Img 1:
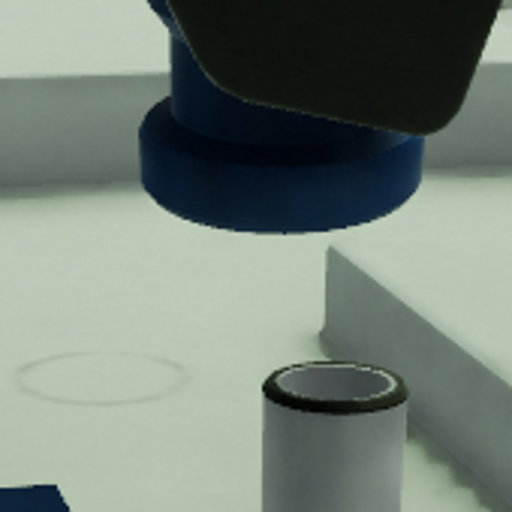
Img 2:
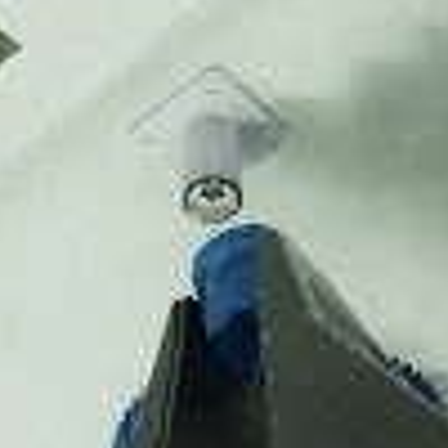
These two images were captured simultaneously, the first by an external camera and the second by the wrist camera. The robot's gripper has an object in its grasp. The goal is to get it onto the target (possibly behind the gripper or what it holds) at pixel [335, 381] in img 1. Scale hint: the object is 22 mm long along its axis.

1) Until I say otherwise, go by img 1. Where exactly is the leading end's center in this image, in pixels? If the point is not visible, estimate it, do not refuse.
(280, 185)
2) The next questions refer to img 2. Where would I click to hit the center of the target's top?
(212, 202)
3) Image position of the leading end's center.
(244, 265)
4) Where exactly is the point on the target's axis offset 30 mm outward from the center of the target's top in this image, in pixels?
(217, 357)
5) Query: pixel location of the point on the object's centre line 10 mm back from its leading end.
(257, 314)
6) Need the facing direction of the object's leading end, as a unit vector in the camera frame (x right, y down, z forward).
[-0.20, -0.65, 0.73]
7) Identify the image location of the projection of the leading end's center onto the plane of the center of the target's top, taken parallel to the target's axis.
(241, 211)
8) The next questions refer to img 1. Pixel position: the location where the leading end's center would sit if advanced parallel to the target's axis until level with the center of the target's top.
(276, 395)
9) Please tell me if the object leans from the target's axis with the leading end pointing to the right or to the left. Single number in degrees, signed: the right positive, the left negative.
1
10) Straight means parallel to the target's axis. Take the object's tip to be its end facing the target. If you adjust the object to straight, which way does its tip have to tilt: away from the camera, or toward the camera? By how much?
Toward the camera, 8 degrees
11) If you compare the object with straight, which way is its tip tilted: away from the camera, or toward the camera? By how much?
Away from the camera, 8 degrees
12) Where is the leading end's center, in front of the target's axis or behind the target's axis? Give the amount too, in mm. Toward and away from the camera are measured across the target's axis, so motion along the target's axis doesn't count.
3 mm in front
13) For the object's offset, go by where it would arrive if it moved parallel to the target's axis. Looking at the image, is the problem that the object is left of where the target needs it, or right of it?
It's left of it.
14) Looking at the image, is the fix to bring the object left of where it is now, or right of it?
The fix is to bring it right.
